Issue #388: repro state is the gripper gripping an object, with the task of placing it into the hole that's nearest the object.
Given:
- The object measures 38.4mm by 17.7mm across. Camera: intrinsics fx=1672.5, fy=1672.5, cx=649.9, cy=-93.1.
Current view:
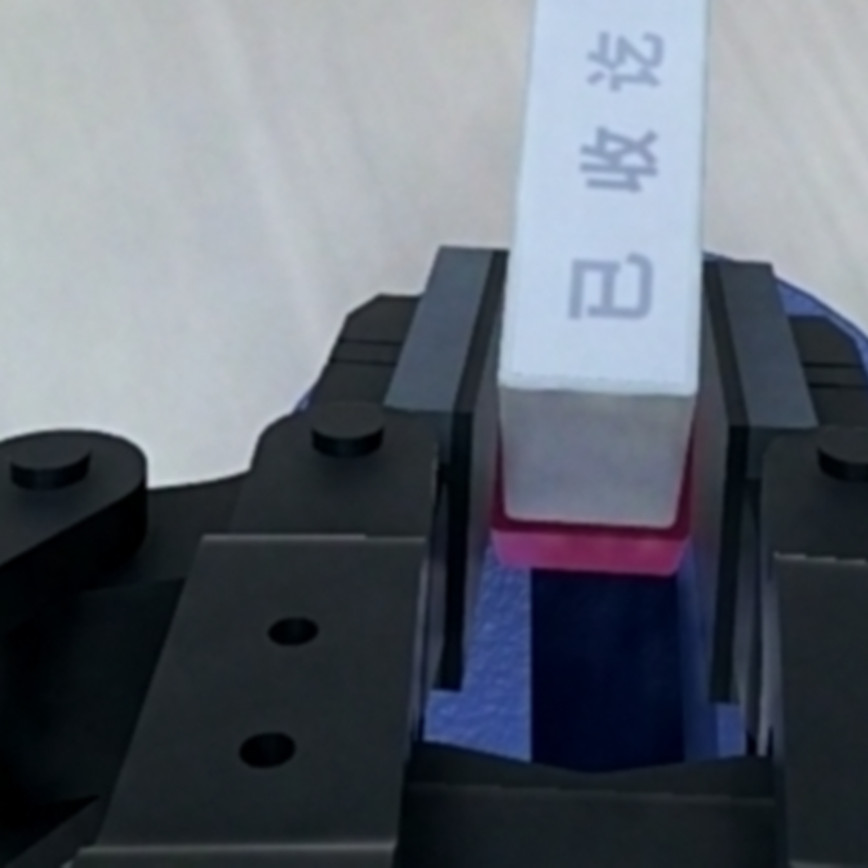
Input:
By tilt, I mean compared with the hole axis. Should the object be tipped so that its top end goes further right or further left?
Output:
right
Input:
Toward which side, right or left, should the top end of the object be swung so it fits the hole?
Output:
right
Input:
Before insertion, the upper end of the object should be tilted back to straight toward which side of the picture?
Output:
Right
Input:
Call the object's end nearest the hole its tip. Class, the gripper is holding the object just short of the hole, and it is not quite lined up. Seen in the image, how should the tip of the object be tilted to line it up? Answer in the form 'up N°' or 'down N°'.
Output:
down 4°
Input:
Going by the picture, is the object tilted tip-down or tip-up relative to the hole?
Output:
tip-up
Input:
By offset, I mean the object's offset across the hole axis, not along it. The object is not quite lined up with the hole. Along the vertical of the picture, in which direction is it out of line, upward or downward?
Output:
Upward
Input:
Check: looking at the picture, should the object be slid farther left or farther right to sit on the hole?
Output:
Farther right
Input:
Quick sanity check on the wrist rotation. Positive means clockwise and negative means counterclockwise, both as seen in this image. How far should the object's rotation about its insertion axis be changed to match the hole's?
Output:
-5°
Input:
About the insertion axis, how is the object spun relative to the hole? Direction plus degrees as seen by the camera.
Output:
CW 5°
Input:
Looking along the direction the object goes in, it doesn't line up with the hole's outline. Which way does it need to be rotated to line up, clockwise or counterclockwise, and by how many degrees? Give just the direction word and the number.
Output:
counterclockwise 5
